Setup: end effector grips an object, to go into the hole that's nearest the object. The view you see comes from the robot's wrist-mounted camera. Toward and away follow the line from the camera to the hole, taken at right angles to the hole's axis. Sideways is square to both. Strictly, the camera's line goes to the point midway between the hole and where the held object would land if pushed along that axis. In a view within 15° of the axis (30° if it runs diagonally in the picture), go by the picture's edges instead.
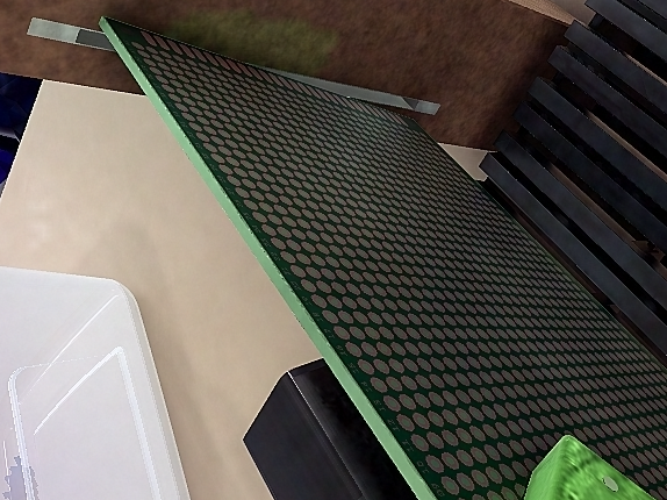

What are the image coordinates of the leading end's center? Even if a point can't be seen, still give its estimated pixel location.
(284, 79)
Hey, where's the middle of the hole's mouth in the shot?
(278, 76)
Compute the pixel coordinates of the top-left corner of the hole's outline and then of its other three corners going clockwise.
(79, 28), (419, 100), (414, 109), (74, 42)
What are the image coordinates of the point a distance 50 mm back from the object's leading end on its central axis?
(428, 242)
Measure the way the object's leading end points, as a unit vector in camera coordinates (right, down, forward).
[-0.54, -0.60, 0.59]
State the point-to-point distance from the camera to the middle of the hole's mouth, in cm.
15.9 cm
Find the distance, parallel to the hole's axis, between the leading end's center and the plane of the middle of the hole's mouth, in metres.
0.0002 m
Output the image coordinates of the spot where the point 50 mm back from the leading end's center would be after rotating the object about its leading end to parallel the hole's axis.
(425, 245)
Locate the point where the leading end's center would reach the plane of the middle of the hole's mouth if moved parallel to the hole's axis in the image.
(284, 79)
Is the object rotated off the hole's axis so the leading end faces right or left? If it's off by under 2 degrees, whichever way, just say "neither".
neither
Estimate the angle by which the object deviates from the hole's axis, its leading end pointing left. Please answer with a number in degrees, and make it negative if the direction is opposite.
1
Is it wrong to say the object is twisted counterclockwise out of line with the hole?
Yes
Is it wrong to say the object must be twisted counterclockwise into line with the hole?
No
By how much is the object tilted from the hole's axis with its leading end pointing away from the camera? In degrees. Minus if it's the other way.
0
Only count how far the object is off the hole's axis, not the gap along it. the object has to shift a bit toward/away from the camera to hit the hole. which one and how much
toward, 1.6 mm
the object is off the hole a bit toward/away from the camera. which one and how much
away, 1.6 mm
